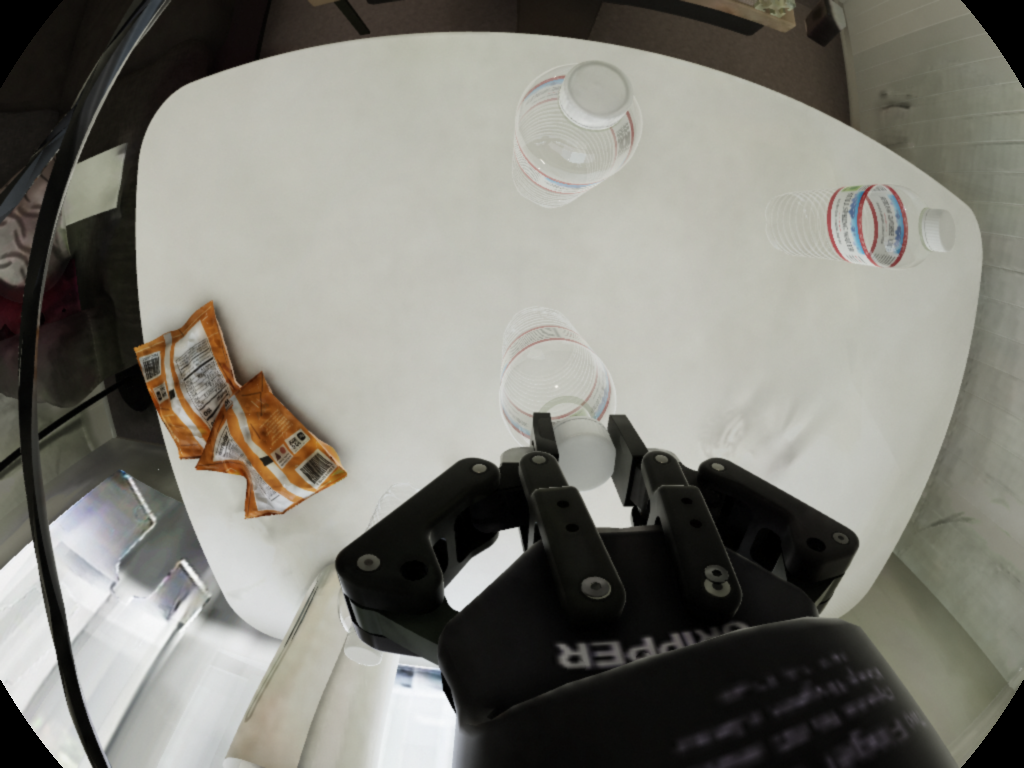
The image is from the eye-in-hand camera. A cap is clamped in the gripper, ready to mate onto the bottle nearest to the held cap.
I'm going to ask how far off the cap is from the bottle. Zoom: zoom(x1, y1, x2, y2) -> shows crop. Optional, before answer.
zoom(490, 380, 640, 530)
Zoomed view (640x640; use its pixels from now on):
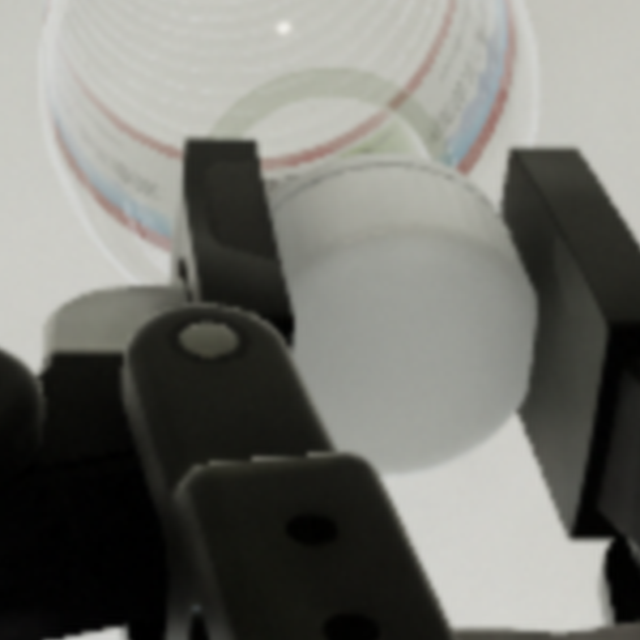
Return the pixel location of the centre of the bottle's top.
(325,199)
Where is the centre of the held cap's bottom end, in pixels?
(372,283)
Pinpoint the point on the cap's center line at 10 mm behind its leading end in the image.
(388,333)
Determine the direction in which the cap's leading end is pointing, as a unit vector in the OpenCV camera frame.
[-0.01, -0.33, 0.95]
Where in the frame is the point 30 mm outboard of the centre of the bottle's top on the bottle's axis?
(368,333)
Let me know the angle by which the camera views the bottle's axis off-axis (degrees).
26 degrees
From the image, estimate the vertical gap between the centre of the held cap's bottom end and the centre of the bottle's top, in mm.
21.5 mm
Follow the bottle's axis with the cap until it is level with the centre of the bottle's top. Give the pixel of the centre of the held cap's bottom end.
(340,191)
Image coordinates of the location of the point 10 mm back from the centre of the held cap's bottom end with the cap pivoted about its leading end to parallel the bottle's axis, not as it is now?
(389,332)
